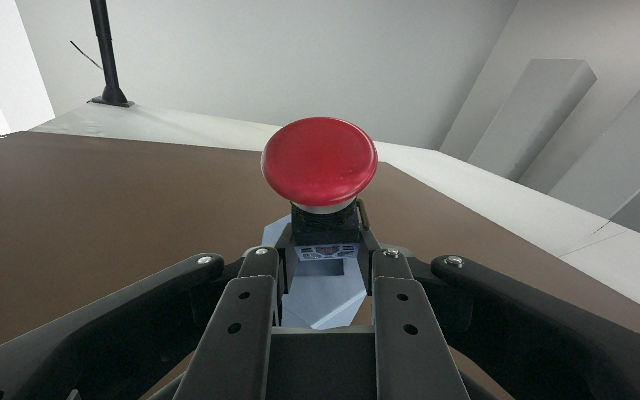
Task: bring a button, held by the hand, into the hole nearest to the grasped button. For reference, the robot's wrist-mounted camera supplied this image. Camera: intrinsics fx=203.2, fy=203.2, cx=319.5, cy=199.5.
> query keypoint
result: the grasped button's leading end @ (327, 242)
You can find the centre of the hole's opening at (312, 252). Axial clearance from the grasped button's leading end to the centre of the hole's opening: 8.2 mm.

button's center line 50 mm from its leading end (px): (321, 198)
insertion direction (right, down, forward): [0.08, 0.58, 0.81]
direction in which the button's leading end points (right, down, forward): [0.09, 0.56, 0.82]
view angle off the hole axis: 22°
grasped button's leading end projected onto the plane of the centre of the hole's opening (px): (327, 247)

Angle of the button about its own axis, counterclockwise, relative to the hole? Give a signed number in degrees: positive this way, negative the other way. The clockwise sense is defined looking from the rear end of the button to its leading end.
+2

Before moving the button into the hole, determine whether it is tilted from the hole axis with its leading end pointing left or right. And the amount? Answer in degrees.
right, 1°

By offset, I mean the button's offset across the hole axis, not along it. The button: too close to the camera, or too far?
Too far

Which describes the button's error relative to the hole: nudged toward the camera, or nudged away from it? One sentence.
It's nudged away from the camera.

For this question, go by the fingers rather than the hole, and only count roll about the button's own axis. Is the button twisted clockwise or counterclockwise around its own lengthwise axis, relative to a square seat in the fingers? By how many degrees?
counterclockwise, 2°
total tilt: 1°
